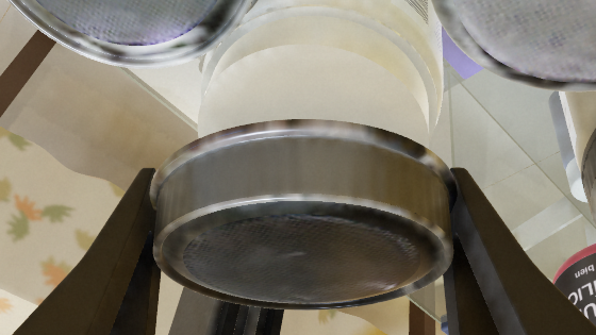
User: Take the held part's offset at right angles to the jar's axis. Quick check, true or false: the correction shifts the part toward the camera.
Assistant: False
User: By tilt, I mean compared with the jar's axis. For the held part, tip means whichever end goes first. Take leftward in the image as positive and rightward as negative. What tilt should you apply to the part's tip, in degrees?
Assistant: -9°
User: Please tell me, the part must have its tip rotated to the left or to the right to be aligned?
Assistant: To the right.
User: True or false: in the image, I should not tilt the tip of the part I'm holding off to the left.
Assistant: True
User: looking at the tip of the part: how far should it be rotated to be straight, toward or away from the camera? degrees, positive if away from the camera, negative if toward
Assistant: +15°
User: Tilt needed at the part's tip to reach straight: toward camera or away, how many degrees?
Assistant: Away, 15°
